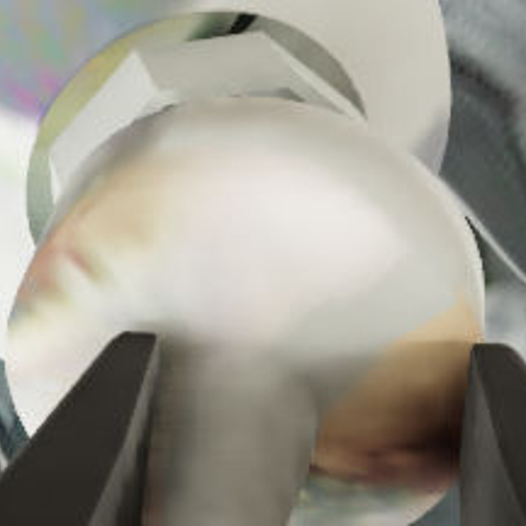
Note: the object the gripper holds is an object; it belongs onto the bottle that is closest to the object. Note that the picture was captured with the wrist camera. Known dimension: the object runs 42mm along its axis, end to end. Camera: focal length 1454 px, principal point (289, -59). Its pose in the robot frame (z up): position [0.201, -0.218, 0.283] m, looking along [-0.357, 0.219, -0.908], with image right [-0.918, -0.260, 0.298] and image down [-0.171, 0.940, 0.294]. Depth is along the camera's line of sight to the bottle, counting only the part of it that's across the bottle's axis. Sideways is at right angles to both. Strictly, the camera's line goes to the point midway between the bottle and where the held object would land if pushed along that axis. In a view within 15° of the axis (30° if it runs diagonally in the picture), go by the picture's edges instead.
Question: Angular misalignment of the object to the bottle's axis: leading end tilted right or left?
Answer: Right

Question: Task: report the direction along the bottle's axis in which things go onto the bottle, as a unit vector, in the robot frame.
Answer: [0.00, 0.00, -1.00]

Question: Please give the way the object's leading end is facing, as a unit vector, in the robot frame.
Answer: [-0.35, -0.24, -0.91]

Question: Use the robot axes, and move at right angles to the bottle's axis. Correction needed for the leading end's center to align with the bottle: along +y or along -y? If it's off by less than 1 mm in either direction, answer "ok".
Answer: ok
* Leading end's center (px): (262, 279)
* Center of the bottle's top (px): (234, 232)
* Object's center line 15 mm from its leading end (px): (236, 406)
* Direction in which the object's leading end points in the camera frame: [0.12, -0.43, 0.90]
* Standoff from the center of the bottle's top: 8.7 mm
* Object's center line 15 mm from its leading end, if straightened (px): (319, 380)
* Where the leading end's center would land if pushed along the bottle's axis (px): (235, 230)
